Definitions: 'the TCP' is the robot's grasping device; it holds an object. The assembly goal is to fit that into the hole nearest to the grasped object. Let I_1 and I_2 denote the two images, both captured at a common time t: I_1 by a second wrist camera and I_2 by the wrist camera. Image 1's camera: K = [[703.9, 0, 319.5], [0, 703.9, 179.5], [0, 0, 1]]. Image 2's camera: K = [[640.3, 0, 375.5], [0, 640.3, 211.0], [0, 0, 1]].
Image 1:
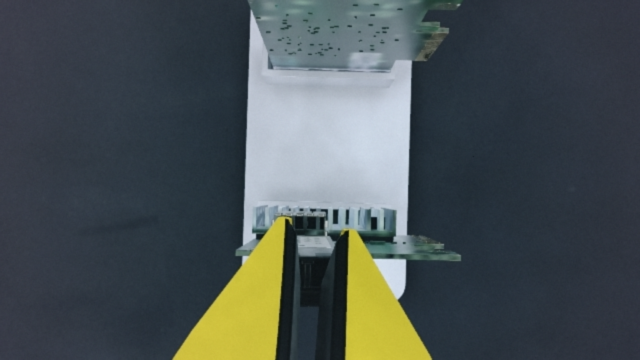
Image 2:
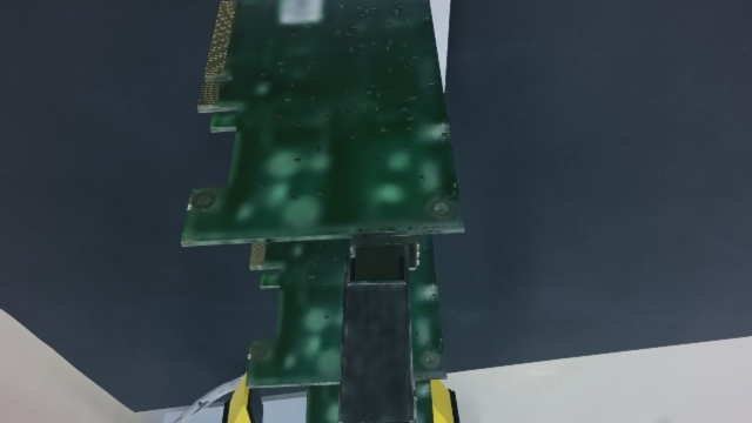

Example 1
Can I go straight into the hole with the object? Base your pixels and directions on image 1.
Not yet. Tilt the object's rear end 2.0° left, pivoting on its leading end. Shift the object 2 mm left and 5 mm up in the image. Then guide it straight in.
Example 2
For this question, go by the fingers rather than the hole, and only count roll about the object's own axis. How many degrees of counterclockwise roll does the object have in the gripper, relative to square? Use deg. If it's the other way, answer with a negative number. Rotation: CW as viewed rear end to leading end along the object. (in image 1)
4.7
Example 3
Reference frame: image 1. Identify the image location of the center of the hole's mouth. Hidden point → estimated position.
(299, 233)
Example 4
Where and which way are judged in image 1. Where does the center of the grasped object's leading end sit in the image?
(304, 250)
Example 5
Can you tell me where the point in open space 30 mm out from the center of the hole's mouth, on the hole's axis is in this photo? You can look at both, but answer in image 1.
(295, 240)
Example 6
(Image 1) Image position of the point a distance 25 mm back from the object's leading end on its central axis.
(305, 260)
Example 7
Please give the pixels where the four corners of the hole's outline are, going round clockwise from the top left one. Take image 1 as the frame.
(274, 215), (325, 216), (324, 251), (273, 250)
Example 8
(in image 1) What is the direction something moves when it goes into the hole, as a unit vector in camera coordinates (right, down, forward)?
[0.00, 0.02, 1.00]
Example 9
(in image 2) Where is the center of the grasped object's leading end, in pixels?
(377, 254)
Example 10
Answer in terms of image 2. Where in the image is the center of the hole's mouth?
(385, 257)
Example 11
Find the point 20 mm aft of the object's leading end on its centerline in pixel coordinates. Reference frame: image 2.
(377, 335)
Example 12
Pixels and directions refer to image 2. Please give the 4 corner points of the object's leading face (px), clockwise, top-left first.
(344, 243), (408, 241), (409, 264), (348, 266)
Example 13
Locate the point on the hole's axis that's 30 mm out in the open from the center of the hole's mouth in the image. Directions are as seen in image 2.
(391, 380)
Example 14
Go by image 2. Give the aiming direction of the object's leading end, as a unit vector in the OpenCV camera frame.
[0.00, -0.76, 0.65]
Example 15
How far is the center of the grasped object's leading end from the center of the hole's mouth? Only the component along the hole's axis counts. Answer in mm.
2 mm
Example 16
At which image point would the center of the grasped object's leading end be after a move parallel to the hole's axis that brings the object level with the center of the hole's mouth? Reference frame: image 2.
(377, 245)
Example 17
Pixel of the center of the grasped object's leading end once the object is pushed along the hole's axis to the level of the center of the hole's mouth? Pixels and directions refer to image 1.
(305, 250)
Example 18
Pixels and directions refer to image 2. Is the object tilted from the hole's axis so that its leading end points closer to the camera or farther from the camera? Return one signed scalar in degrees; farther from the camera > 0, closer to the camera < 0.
0.8
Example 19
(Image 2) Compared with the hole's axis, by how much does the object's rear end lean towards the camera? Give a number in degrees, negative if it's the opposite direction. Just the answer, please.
0.8
